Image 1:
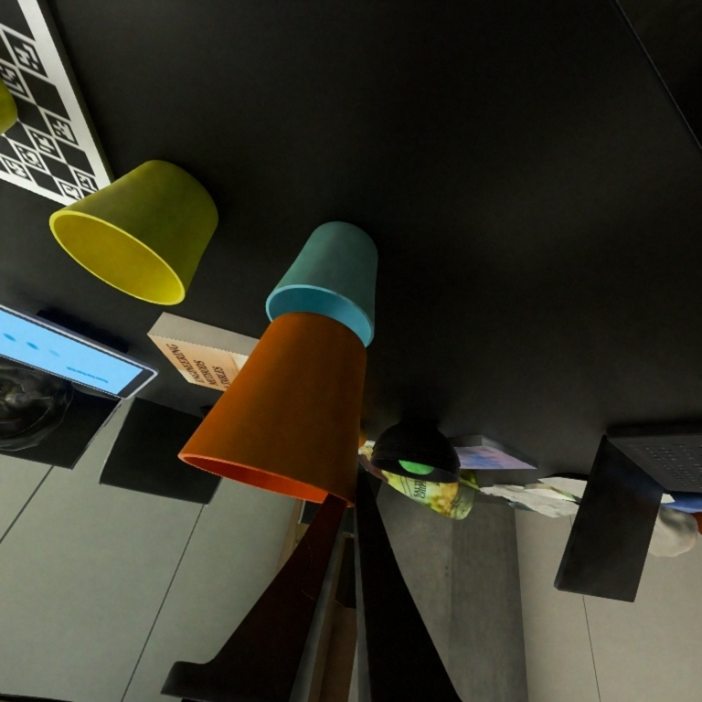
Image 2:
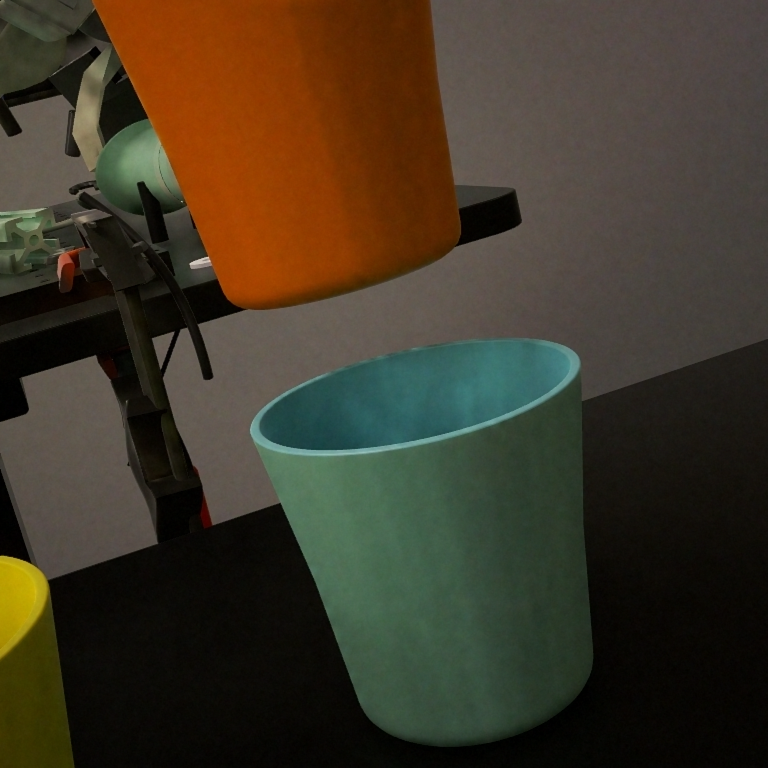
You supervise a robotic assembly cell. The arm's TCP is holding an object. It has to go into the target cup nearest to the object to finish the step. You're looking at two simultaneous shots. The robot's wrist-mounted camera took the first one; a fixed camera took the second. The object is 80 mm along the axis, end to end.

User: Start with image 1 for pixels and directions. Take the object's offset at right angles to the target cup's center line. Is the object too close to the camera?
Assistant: Yes.

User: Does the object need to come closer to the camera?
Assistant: No.

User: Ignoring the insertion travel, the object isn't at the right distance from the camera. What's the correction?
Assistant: Move it farther from the camera.

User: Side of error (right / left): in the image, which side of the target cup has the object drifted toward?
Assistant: Right

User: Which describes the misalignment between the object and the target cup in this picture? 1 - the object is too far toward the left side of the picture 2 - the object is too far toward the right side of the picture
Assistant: 2

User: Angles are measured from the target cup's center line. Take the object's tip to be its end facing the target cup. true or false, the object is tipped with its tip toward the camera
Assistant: false

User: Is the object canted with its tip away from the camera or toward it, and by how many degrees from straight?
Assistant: Tip away from the camera, 3°

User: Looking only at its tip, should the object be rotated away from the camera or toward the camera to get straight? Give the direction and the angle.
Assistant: Toward the camera, 3°
